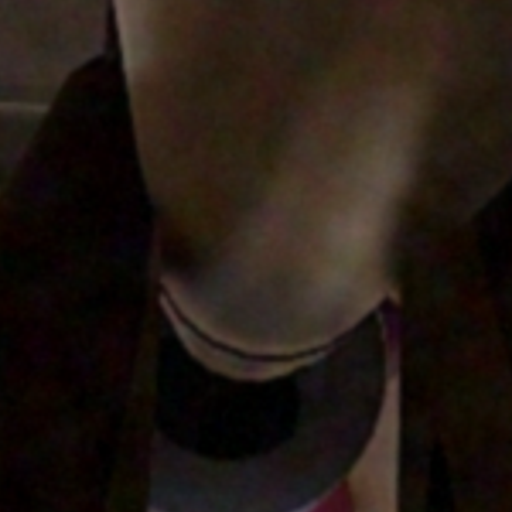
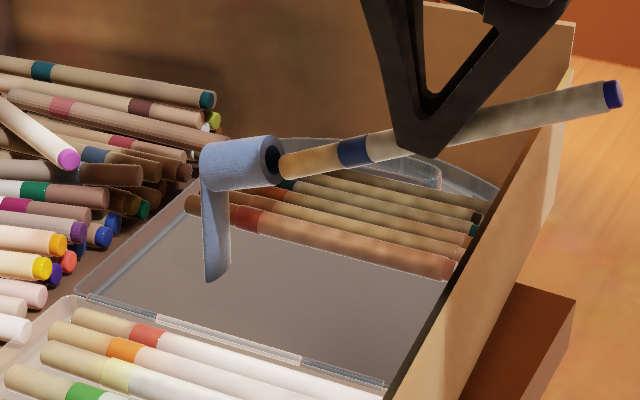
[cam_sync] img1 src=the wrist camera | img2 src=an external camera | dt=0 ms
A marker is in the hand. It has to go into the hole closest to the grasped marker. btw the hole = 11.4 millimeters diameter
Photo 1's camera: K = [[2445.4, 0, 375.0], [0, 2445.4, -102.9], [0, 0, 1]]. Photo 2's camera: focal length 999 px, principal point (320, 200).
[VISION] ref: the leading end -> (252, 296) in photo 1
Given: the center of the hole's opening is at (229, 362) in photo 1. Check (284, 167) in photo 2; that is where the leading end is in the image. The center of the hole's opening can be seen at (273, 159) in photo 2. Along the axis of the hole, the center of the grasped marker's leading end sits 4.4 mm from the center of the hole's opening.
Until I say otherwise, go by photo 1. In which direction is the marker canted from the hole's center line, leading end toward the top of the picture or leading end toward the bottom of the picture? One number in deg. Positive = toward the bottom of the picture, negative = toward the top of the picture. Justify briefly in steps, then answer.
Leading end at (252, 296)
50 mm back along its center line: (284, 203)
If it were straight, that would be at (321, 101)
The difference has a component of 102.0 px toward the bottom of the picture
At about 25.05 px/mm, that's 102.0 / 25.05 = 4.1 mm
Its back end leans asin(4.1 / 50) = 5° that way, so its leading end points toward the top of the picture
Answer: -5

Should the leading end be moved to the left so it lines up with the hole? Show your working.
Leading end at (252, 296), hole at (229, 362)
Gap along the axis ≈ 4.4 mm
Pushed straight in, it lands at (248, 308)
Its miss has a component of 18.3 px to the right
Scale that way ≈ 16.59 px/mm
Offset = 18.3 / 16.59 = 1.1 mm
Answer: yes

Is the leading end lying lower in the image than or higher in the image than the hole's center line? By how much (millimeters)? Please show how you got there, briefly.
Leading end at (252, 296), hole at (229, 362)
Gap along the axis ≈ 4.4 mm
Pushed straight in, it lands at (248, 308)
Its miss has a component of 55.2 px toward the top of the picture
Scale that way ≈ 16.69 px/mm
Offset = 55.2 / 16.69 = 3.3 mm
Answer: 3.3 mm higher

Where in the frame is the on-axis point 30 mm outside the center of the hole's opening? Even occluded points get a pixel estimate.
(257, 283)

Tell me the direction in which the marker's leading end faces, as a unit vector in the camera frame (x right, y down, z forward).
[-0.07, 0.23, 0.97]

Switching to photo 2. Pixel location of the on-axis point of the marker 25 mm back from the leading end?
(341, 155)

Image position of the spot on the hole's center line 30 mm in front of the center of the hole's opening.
(342, 151)

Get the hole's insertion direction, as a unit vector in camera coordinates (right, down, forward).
[-0.87, 0.09, 0.49]

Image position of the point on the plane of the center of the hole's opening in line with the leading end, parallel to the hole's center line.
(274, 169)

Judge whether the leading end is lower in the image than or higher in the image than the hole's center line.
lower

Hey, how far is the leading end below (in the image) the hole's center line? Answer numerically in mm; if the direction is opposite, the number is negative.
+3.5
